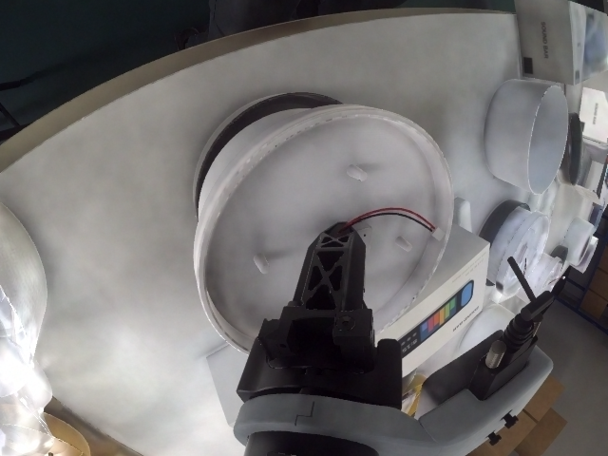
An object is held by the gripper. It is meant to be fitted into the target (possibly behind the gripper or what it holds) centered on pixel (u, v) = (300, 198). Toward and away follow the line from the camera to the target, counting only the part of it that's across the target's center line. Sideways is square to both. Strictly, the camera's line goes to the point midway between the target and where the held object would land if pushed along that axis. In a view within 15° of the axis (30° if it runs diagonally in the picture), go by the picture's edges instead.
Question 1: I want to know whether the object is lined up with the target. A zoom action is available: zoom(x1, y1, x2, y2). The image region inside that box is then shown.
zoom(100, 20, 440, 360)
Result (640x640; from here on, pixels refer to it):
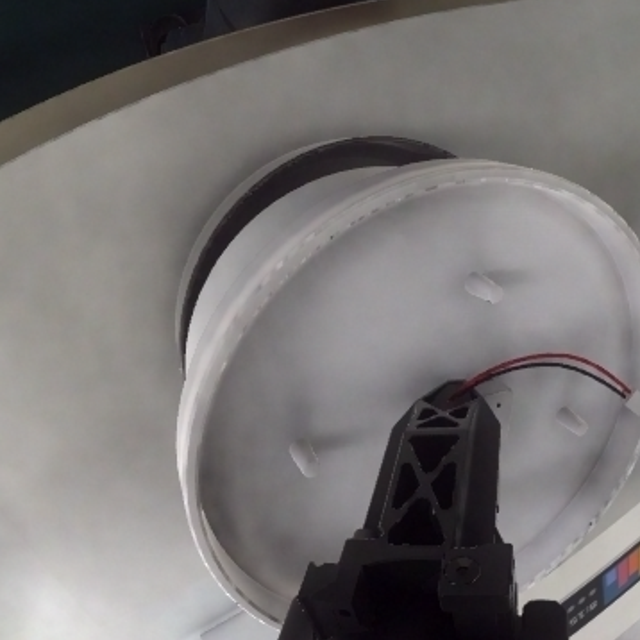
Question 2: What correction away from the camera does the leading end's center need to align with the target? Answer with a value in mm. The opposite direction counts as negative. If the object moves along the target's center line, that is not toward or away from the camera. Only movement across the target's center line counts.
9
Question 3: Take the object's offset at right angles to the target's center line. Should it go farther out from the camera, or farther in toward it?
Farther out from the camera, 9 mm.
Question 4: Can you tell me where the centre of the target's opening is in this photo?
(378, 336)
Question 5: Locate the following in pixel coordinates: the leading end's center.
(375, 356)
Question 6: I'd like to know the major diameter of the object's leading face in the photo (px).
368 px
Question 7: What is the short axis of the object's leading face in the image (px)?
314 px
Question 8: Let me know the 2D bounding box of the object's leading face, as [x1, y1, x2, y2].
[185, 166, 529, 509]
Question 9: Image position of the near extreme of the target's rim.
(229, 217)
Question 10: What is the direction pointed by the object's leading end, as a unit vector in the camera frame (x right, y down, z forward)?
[-0.40, -0.44, 0.81]
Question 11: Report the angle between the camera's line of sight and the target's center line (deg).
32 deg
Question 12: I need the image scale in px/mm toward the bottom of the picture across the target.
2.3
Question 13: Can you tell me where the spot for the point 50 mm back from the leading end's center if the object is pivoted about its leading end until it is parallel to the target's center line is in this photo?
(438, 409)
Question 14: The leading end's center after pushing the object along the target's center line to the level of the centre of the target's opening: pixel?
(353, 338)
